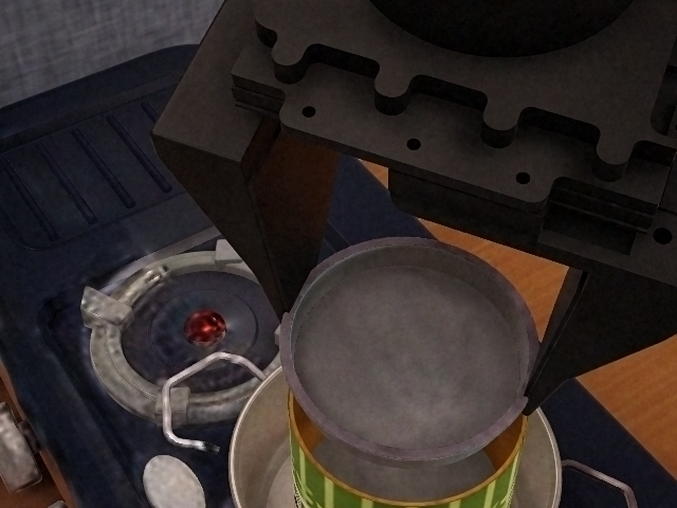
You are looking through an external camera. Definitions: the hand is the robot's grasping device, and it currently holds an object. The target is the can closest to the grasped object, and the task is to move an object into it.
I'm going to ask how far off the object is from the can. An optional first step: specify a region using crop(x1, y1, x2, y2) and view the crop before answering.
crop(210, 118, 600, 508)
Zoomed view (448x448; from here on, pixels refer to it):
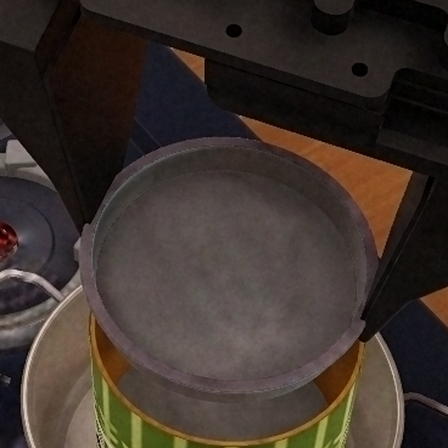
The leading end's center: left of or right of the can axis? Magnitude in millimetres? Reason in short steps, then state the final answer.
Leading end at (225, 281), can at (227, 324)
Gap along the axis ≈ 15.8 mm
Pushed straight in, it lands at (222, 323)
Its miss has a component of 5.0 px left
Scale that way ≈ 4.39 px/mm
Offset = 5.0 / 4.39 = 1.1 mm
=> Left, 1.1 mm
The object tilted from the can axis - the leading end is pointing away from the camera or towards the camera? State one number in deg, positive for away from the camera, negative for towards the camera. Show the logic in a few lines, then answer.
Leading end at (225, 281)
10 mm back along its center line: (229, 257)
If it were straight, that would be at (228, 253)
The difference has a component of 3.9 px towards the camera
At about 3.68 px/mm, that's 3.9 / 3.68 = 1.1 mm
Its top leans asin(1.1 / 10) = 6° that way, so its leading end points away from the camera
=> 6
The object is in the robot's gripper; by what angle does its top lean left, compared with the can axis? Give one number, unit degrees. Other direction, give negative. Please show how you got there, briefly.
Leading end at (225, 281)
10 mm back along its center line: (229, 257)
If it were straight, that would be at (228, 253)
The difference has a component of 1.3 px right
At about 4.71 px/mm, that's 1.3 / 4.71 = 0.3 mm
Its top leans asin(0.3 / 10) = 2° that way, so its leading end points left
=> -2
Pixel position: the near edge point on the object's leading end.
(213, 403)
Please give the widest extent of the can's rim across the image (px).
265 px
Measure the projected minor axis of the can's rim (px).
216 px
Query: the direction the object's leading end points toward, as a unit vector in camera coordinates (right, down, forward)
[-0.02, 0.59, 0.80]
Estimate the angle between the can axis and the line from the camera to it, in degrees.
35 degrees
